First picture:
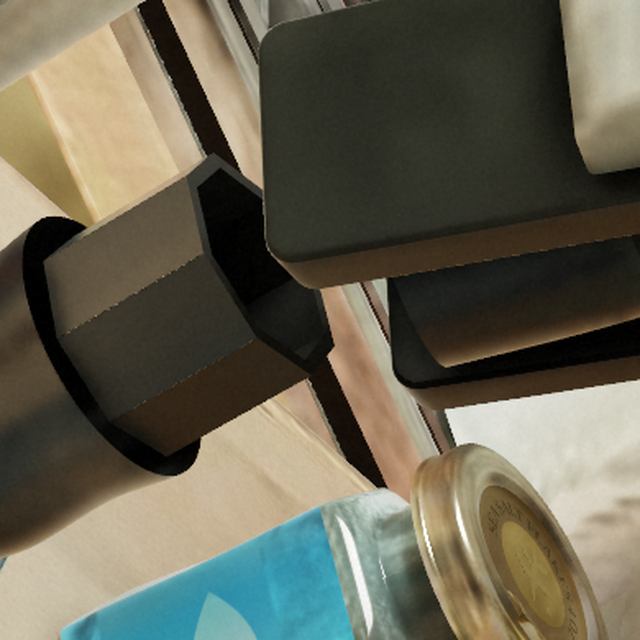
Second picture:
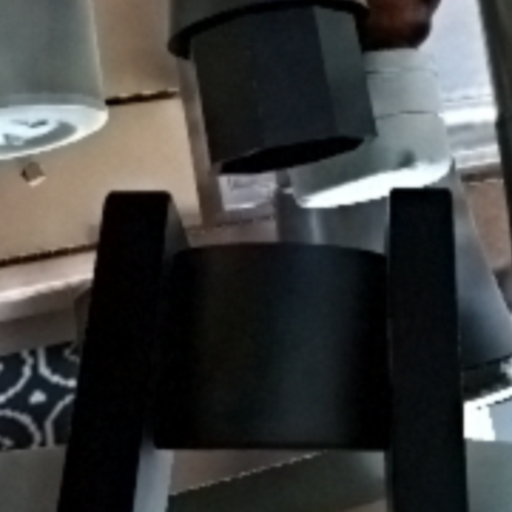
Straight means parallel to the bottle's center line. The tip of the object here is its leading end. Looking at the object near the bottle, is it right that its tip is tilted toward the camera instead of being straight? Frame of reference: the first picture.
Yes
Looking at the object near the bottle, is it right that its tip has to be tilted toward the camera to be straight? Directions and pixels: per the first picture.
No
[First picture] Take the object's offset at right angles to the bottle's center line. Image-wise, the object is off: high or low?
Low
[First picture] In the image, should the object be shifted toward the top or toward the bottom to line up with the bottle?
Toward the top
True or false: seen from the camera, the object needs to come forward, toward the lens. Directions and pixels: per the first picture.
True
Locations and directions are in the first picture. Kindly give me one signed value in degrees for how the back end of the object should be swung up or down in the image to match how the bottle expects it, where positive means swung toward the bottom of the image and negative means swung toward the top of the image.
-11°
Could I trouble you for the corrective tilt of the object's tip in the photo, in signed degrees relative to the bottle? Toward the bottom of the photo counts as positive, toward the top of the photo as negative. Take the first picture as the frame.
+11°
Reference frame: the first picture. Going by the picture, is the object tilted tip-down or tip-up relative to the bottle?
tip-up
